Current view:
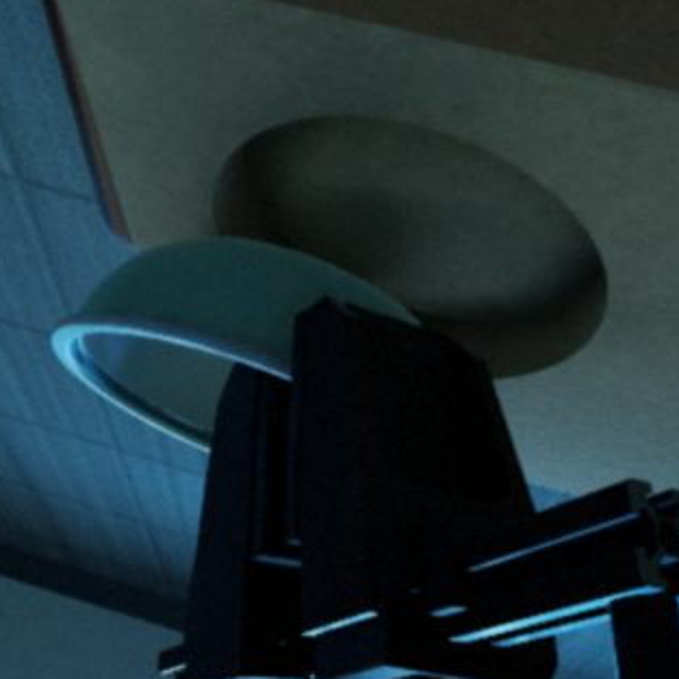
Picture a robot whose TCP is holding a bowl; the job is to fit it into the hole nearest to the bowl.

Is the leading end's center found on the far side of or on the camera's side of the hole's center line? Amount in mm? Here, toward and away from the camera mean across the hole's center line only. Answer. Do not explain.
12.9 mm to the far side
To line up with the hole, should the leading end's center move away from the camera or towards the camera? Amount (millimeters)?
12.9 mm towards
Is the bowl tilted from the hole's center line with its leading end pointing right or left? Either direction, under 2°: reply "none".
none
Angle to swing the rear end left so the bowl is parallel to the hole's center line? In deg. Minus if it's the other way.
-0.4
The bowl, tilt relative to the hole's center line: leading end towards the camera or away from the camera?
towards
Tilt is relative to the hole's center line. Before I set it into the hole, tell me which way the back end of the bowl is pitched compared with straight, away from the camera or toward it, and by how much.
Away from the camera by 10.3°
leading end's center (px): (306, 302)
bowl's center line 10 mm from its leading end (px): (285, 353)
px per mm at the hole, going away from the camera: 3.4
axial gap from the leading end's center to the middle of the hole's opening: 5.4 mm
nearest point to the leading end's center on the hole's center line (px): (395, 293)
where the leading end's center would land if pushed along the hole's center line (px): (316, 278)
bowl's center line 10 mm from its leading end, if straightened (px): (287, 349)
